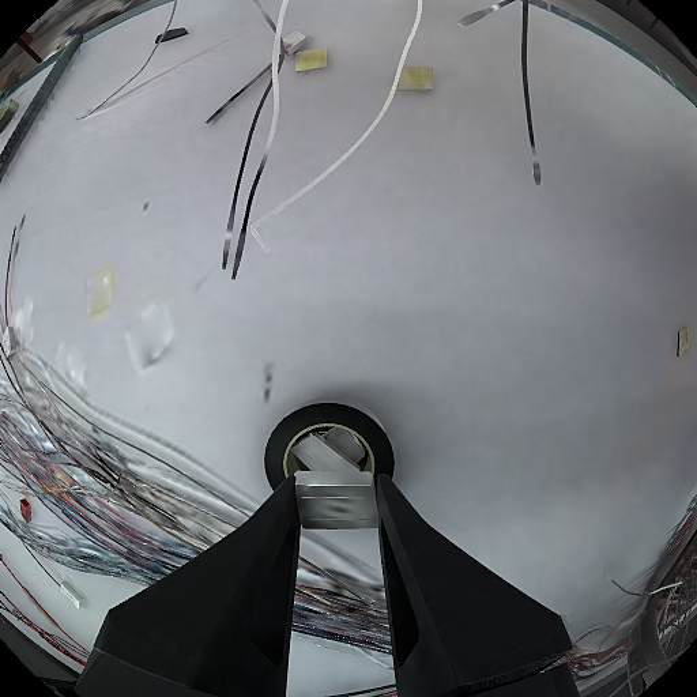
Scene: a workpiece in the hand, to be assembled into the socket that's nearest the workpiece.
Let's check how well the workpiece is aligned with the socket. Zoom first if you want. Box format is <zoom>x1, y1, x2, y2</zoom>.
<zoom>220, 360, 420, 560</zoom>
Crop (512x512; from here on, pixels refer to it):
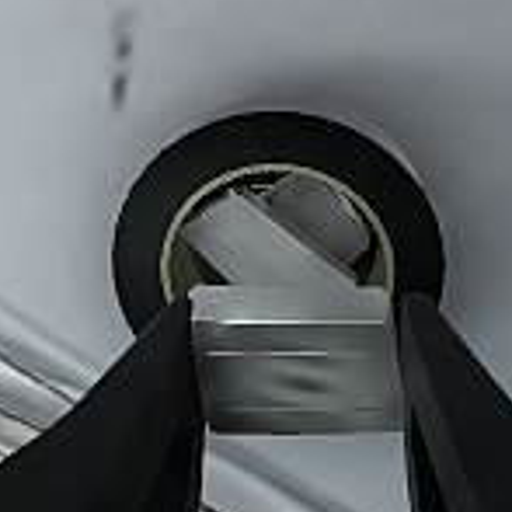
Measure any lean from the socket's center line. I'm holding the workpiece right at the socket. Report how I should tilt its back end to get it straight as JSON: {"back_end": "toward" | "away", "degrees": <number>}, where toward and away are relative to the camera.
{"back_end": "toward", "degrees": 13}
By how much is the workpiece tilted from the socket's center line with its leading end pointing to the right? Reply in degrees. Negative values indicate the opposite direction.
-1
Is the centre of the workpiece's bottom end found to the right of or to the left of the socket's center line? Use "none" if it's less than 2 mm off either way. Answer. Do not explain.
Right
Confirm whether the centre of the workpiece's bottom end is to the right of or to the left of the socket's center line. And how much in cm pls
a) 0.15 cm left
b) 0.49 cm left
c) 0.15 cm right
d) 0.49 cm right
d
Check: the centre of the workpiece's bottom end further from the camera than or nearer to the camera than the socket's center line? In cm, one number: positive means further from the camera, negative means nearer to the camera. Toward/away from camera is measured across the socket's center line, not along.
-0.07
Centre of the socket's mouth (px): [276, 276]
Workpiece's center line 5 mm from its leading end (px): [302, 365]
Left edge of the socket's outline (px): [167, 262]
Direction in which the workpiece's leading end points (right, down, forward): [-0.01, -0.21, 0.98]
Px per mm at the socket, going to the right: 5.9
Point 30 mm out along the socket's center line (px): [264, 354]
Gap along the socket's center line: 2.64 cm
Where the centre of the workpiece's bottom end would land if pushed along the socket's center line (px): [306, 275]
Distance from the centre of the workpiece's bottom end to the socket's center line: 0.50 cm
